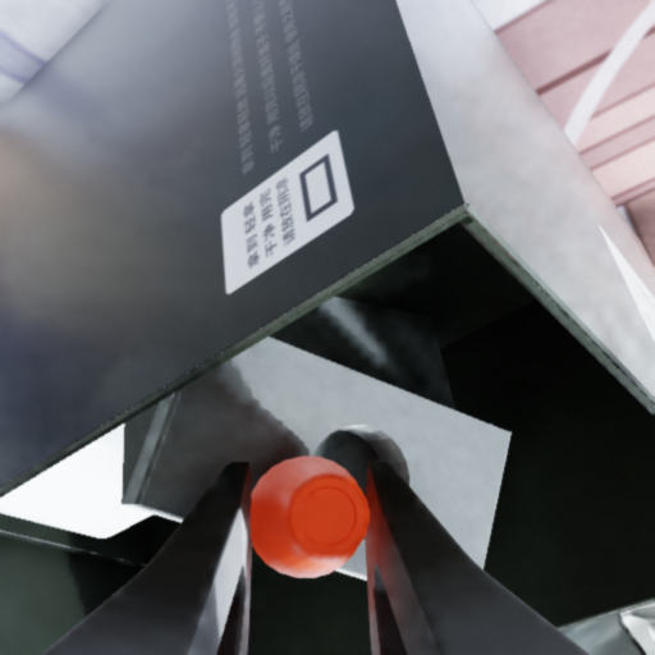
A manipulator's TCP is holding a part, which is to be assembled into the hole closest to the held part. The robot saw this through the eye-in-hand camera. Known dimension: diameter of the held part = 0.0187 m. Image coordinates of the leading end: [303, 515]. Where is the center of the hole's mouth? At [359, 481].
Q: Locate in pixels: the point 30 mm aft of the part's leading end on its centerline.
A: [322, 515]
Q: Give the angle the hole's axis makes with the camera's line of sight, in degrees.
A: 24 deg
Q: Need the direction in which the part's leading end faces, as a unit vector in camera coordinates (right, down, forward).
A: [-0.11, 0.24, 0.96]
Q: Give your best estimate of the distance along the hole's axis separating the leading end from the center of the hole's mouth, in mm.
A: 3.2 mm
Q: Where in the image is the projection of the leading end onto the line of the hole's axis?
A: [367, 480]
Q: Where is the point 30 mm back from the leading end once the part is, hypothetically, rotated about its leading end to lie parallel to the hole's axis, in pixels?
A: [383, 520]
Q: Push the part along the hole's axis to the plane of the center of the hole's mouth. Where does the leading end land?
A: [297, 515]
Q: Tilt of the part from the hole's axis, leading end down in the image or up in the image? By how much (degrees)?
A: down, 1 deg
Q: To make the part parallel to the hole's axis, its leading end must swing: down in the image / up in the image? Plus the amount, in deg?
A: up, 1 deg
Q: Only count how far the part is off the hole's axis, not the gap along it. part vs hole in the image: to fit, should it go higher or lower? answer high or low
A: high
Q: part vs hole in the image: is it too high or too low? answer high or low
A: low
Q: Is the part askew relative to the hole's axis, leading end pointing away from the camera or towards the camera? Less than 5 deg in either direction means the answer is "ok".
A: away
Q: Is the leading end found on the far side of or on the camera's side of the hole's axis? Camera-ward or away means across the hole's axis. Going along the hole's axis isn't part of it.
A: camera's side
